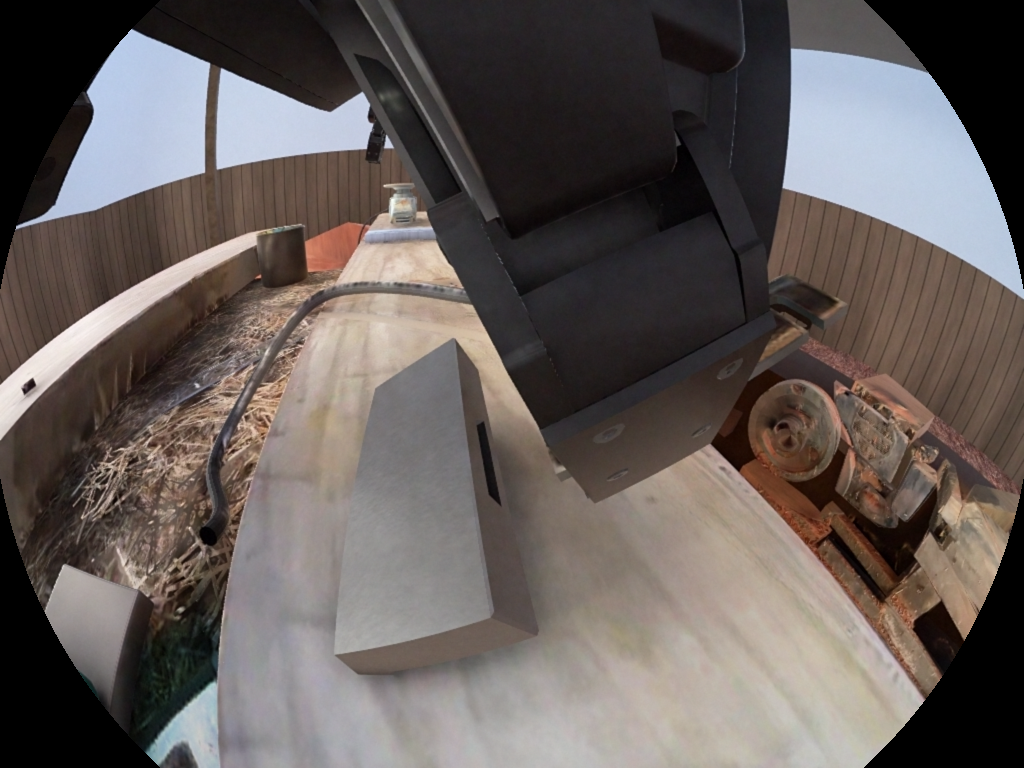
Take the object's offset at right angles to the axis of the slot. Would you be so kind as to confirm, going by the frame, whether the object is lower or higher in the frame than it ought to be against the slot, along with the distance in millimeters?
Lower, 2.5 mm

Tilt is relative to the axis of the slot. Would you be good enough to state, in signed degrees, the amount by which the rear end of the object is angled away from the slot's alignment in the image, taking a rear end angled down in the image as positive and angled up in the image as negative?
+3°

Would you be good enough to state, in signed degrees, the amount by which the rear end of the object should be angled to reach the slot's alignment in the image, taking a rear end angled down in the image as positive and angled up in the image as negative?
-3°
